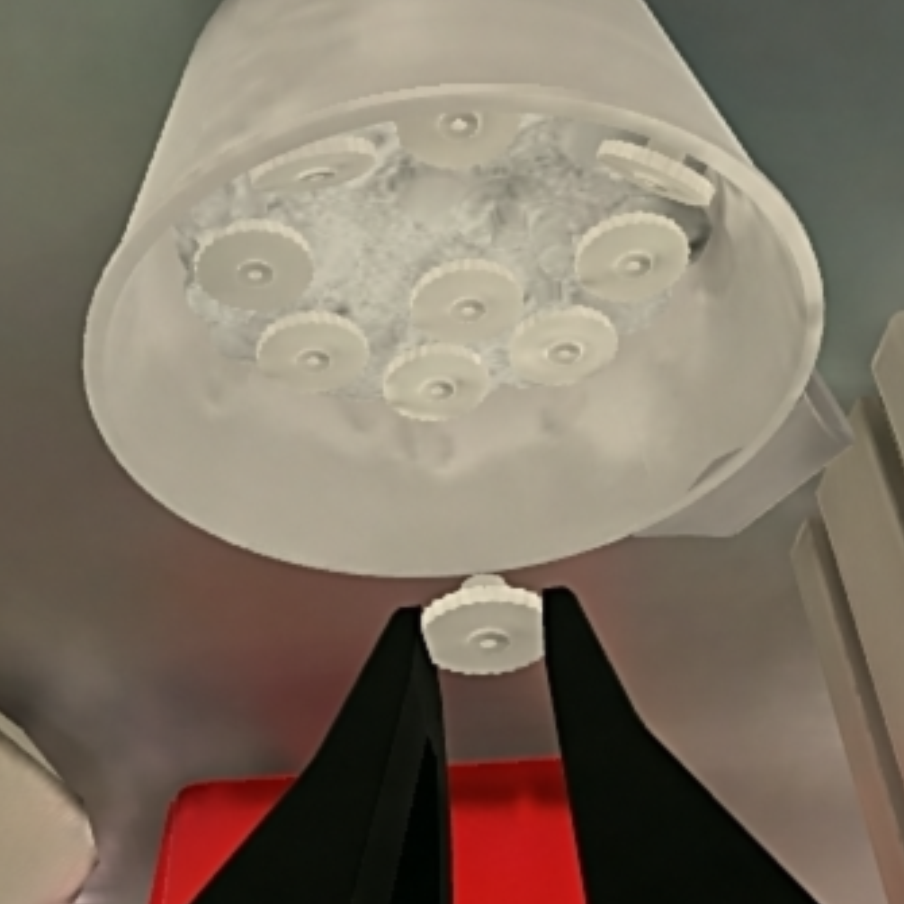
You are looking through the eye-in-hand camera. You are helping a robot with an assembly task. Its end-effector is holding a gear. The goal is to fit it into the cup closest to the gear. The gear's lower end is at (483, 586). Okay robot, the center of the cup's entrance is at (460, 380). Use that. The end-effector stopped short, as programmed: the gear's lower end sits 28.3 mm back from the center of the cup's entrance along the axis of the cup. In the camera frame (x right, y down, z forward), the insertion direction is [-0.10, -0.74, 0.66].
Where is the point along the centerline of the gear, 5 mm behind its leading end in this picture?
(486, 623)
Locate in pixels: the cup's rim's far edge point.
(482, 566)
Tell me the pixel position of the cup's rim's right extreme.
(804, 338)
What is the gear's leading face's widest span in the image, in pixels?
45
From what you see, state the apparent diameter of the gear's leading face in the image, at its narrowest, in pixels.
24
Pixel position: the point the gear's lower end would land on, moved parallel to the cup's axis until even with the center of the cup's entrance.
(461, 397)
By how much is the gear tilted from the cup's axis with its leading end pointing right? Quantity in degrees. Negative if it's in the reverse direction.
2
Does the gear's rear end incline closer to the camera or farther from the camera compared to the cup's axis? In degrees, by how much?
1° closer
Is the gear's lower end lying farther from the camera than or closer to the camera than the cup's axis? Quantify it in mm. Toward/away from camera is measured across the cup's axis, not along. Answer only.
3.6 mm farther
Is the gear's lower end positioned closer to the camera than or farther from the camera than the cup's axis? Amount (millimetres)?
3.6 mm farther
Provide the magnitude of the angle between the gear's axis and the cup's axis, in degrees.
2
